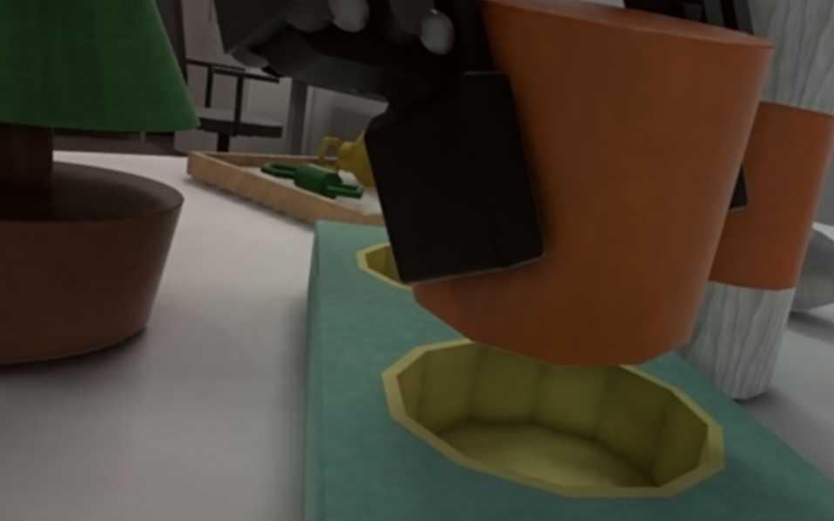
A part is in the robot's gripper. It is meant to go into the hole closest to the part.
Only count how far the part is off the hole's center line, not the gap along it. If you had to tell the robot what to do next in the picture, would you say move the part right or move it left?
I'd say move it right.
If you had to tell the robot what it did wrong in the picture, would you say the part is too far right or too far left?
I'd say it's too far left.
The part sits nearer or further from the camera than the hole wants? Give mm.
Further, 3.9 mm.
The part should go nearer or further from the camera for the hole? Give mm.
Nearer, 3.9 mm.
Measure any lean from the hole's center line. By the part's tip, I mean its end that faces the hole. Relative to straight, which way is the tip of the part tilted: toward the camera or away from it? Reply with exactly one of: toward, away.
away
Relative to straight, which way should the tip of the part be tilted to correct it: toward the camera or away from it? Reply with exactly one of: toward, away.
toward
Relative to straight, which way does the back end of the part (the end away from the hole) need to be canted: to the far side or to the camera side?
Far side
